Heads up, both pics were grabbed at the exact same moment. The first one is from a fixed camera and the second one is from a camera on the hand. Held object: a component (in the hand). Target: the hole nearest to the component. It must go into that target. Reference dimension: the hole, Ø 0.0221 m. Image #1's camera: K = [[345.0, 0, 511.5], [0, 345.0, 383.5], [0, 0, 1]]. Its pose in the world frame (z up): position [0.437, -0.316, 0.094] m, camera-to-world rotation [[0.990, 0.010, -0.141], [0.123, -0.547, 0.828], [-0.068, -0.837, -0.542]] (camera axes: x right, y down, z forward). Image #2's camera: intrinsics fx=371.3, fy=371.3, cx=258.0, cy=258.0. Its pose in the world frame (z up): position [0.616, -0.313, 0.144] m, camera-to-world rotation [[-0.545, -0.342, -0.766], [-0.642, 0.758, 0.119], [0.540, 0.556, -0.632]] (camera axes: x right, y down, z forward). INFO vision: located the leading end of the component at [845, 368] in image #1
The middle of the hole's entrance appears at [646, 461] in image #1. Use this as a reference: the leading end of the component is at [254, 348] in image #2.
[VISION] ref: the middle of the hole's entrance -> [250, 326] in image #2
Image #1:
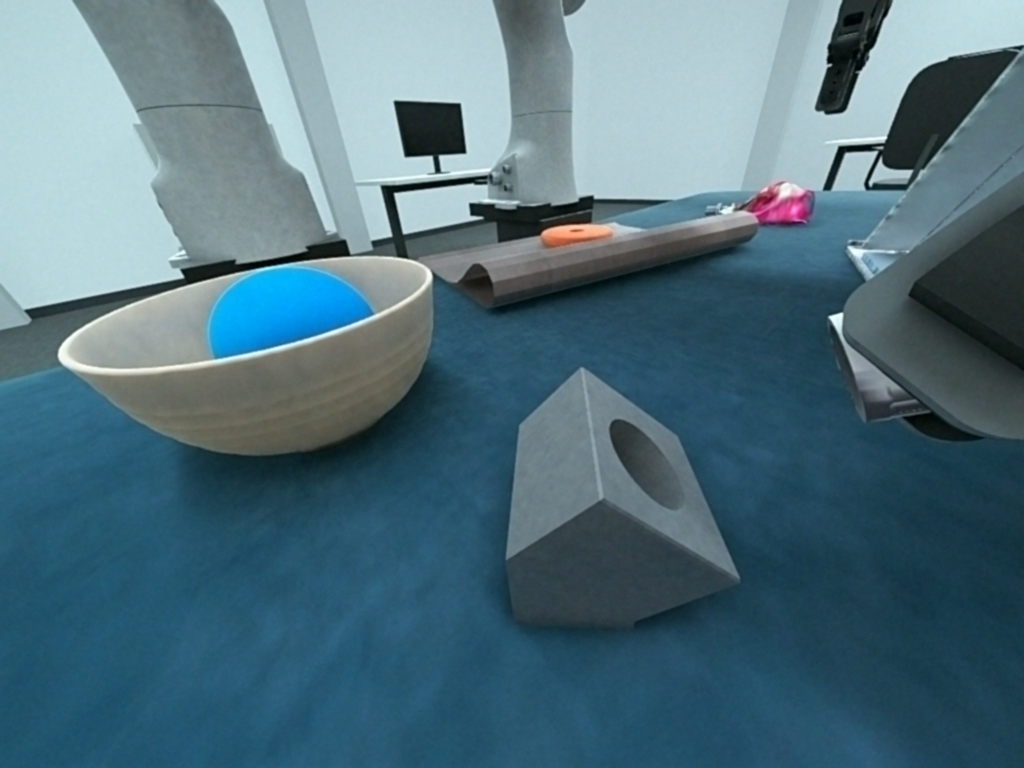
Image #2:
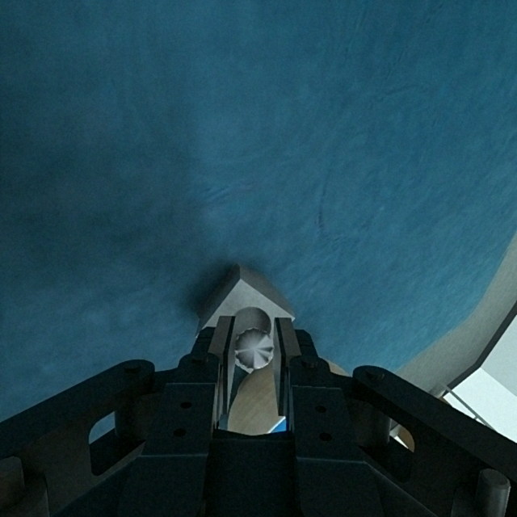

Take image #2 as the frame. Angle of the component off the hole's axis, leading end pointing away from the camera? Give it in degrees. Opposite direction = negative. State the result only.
25

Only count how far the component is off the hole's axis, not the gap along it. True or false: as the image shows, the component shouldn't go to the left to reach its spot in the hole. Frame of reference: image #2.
False

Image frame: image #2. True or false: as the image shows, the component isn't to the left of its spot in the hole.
True

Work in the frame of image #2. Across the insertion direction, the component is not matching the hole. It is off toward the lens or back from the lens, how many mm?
Toward the lens, 4.6 mm.

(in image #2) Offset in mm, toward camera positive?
4.6 mm
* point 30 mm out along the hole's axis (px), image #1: [784, 371]
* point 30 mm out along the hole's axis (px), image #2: [252, 351]
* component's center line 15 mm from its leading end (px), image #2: [254, 348]
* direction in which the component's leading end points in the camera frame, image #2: [0.00, 0.22, 0.97]
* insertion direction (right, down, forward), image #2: [-0.05, -0.20, 0.98]
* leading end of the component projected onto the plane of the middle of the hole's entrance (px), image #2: [251, 318]
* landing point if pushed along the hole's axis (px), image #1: [659, 481]

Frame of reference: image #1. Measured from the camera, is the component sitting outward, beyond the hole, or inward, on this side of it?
Inward

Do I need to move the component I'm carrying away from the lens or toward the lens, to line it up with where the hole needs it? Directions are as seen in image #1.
I need to move it away from the lens.
